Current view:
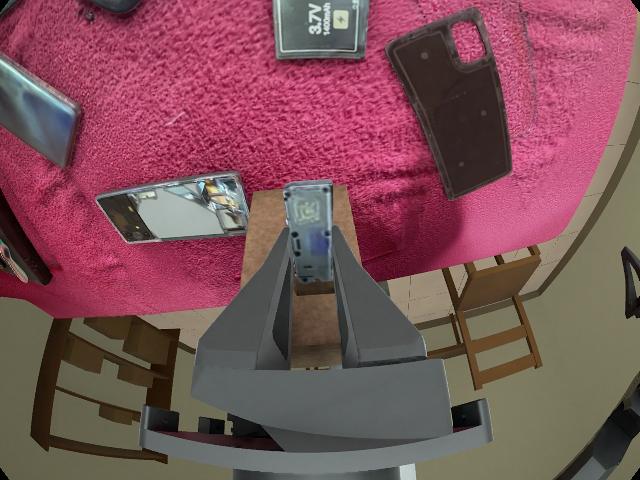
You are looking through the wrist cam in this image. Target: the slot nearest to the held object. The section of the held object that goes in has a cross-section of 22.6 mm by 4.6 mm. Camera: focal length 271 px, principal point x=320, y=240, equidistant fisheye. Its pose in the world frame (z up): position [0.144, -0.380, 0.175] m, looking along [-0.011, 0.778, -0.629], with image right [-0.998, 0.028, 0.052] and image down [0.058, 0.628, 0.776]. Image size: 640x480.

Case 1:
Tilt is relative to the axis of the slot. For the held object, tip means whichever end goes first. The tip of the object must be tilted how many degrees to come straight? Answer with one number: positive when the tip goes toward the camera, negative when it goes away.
-9°

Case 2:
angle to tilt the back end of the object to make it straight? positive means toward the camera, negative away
+9°

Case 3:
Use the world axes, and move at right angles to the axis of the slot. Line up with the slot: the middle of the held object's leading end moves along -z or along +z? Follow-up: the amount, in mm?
2 mm +z

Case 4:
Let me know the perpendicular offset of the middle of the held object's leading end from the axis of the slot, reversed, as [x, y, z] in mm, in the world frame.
[-0.4, 0.0, 2.4]

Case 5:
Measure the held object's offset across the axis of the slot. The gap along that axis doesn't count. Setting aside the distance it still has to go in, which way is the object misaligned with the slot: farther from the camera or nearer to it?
Farther

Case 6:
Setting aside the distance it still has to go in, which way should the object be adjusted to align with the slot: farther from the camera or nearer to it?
Nearer

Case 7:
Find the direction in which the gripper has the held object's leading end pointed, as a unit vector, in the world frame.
[-0.01, 0.99, 0.15]

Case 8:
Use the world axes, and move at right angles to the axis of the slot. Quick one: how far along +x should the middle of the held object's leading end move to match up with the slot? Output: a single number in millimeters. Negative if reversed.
0

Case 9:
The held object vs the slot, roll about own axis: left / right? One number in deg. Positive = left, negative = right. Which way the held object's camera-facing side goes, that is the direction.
+2

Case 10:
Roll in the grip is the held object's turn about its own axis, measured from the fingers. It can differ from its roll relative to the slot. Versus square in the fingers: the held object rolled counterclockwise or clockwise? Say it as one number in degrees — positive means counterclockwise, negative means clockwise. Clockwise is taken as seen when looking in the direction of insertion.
0
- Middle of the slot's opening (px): x=316, y=288
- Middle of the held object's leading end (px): x=314, y=280
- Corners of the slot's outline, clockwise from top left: x=293, y=283, x=337, y=280, x=339, y=293, x=293, y=296
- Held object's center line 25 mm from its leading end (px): x=312, y=250
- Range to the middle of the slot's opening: 16.4 cm
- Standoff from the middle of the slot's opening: 5 mm
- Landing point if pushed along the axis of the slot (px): x=315, y=284
